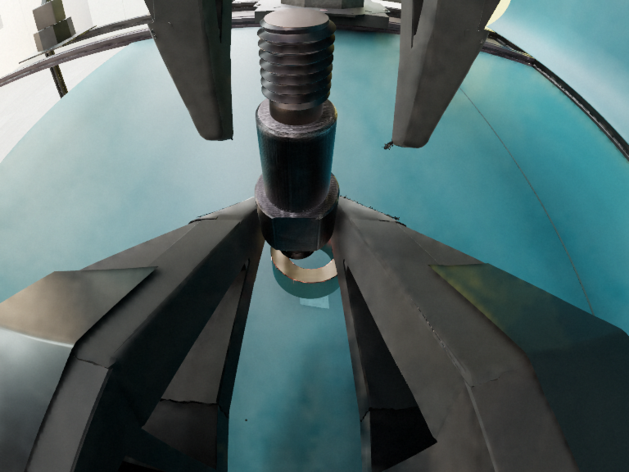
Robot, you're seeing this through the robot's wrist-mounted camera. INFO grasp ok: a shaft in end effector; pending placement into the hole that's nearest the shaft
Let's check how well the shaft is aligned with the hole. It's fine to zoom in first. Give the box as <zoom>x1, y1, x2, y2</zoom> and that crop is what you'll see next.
<zoom>210, 140, 400, 330</zoom>
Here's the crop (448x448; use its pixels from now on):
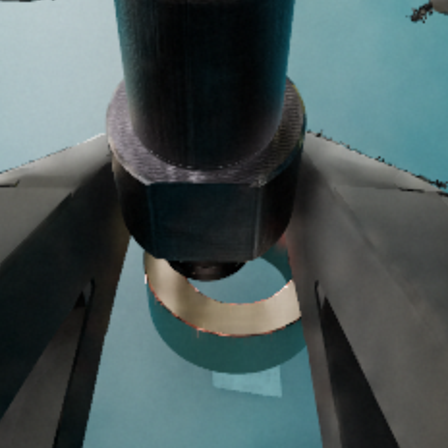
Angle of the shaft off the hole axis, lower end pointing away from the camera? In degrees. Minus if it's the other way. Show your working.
Lower end at (206,245)
30 mm back along its center line: (203,88)
If it were straight, that would be at (205,61)
The difference has a component of 24.4 px toward the camera
At about 6.55 px/mm, that's 24.4 / 6.55 = 3.7 mm
Its top leans asin(3.7 / 30) = 7° that way, so its lower end points away from the camera
So: 7
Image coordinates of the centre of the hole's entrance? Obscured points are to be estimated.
(238,254)
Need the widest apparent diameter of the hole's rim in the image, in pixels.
116 px
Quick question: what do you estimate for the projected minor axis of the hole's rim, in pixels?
94 px
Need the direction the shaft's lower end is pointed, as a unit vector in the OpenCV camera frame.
[-0.04, 0.52, 0.85]
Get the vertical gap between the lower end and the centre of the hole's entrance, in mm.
2.0 mm
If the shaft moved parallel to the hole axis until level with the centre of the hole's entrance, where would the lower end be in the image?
(206,254)
